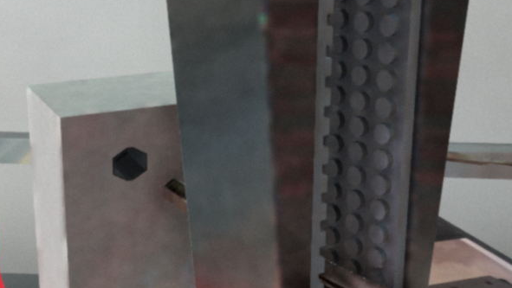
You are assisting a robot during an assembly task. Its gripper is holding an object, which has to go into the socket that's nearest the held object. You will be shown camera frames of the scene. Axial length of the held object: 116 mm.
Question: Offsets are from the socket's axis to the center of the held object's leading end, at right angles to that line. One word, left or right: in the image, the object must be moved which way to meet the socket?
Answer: left

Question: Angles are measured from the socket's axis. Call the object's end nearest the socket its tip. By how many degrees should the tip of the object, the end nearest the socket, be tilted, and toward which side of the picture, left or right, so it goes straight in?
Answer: 7° to the right

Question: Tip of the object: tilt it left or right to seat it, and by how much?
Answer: Right by 7°

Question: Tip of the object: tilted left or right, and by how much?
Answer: Left by 7°

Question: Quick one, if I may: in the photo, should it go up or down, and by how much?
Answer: Up, 6.3 mm

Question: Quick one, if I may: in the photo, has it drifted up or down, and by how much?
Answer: Down, 6.3 mm

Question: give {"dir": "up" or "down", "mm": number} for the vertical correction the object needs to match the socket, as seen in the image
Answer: {"dir": "up", "mm": 6.3}
